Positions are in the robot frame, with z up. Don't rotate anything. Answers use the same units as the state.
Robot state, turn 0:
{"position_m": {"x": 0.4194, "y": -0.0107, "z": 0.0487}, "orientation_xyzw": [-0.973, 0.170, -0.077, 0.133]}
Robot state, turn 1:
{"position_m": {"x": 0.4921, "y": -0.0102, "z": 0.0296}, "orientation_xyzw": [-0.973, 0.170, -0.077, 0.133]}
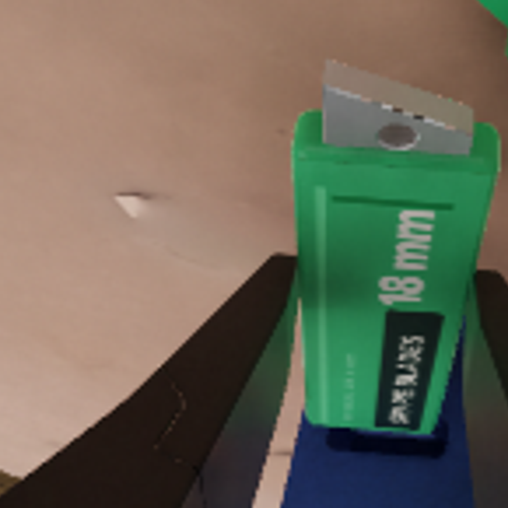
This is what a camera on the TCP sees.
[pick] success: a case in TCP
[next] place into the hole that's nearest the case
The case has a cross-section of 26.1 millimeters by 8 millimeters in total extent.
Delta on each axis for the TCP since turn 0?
{"x": 0.0727, "y": 0.0005, "z": -0.0191}

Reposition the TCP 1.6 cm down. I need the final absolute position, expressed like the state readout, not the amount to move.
{"x": 0.4921, "y": -0.0102, "z": 0.0136}
